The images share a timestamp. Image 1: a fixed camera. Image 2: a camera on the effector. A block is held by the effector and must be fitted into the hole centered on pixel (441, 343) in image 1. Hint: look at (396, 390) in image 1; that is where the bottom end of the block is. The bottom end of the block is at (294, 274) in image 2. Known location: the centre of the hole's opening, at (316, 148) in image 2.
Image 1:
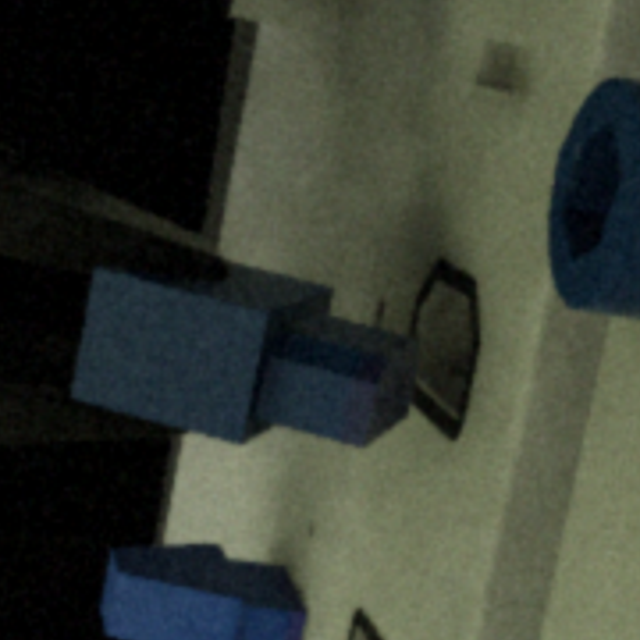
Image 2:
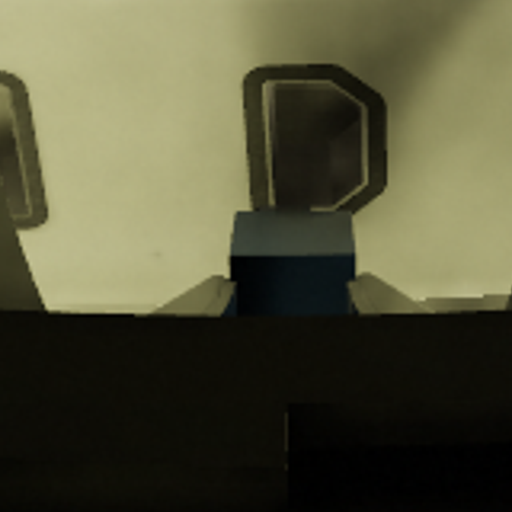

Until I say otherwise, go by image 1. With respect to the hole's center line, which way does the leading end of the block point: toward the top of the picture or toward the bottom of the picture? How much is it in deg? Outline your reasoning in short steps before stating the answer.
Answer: Leading end at (396, 390)
20 mm back along its center line: (193, 336)
If it were straight, that would be at (180, 359)
The difference has a component of 23.3 px toward the top of the picture
At about 10.99 px/mm, that's 23.3 / 10.99 = 2.1 mm
Its rear end leans asin(2.1 / 20) = 6° that way, so its leading end points toward the bottom of the picture
Final answer: down, 6 deg
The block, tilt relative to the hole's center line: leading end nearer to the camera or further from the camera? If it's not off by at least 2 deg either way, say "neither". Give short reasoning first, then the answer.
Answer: If it were straight, the block would be seen about 74° from end-on
It's seen about 101° from end-on
Its rear end leans 101 - 74 = 27° further from the camera, so its leading end points nearer to the camera
Final answer: nearer
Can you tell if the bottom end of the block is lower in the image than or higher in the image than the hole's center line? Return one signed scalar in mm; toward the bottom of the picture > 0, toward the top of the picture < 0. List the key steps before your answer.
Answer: Leading end at (396, 390), hole at (441, 343)
Gap along the axis ≈ 7.3 mm
Pushed straight in, it lands at (471, 401)
Its miss has a component of 53.0 px toward the bottom of the picture
Scale that way ≈ 10.37 px/mm
Offset = 53.0 / 10.37 = 5.1 mm
Final answer: 5.1
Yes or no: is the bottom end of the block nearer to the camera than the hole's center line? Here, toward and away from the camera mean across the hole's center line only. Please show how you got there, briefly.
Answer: Image 1: leading end at (396, 390), hole at (441, 343)
Image 2: leading end at (294, 274), hole at (316, 148)
Let g be the gap along the axis, d the offset away from image 1's camera, and s the offset downward in image 1
s ≈ 5.1 mm
In image 1 it looks 3.5 mm out along the axis: 0.96 g + 0.29 d = 3.5
In image 2 it looks 14.5 mm out along the axis: 0.66 g - 0.74 d + 0.16 s = 14.5
Solving: g = 7.3 mm, d = -12.0 mm
Final answer: yes
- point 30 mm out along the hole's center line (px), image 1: (140, 296)
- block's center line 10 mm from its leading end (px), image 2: (294, 302)
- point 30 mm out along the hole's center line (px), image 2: (317, 345)
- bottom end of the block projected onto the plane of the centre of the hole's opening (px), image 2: (294, 230)
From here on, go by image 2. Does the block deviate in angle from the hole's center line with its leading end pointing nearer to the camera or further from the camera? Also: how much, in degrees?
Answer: further, 28 deg
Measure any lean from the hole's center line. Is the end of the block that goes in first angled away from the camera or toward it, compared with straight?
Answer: away
